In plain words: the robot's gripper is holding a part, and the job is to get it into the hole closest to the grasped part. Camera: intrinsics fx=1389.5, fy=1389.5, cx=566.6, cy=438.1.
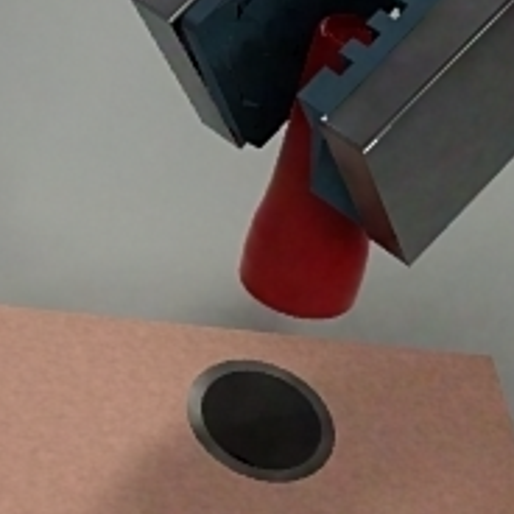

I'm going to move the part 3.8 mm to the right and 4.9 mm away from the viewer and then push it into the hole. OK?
No. That move goes the wrong way. Tilt the part's tail end 10° to the right and 8° toward the viewer, pivoting on its leading end. Move the part 3.8 mm to the right and 4.9 mm toward the viewer. Then slide it straight in.
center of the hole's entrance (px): (262, 419)
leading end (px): (298, 284)
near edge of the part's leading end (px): (279, 314)
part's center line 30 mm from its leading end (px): (360, 56)
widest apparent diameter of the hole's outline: 127 px
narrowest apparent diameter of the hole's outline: 92 px
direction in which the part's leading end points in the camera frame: [-0.33, 0.74, 0.58]
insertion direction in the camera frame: [-0.47, 0.58, 0.66]
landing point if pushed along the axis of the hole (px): (248, 380)
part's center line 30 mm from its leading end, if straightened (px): (395, 95)
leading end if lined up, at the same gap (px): (313, 324)
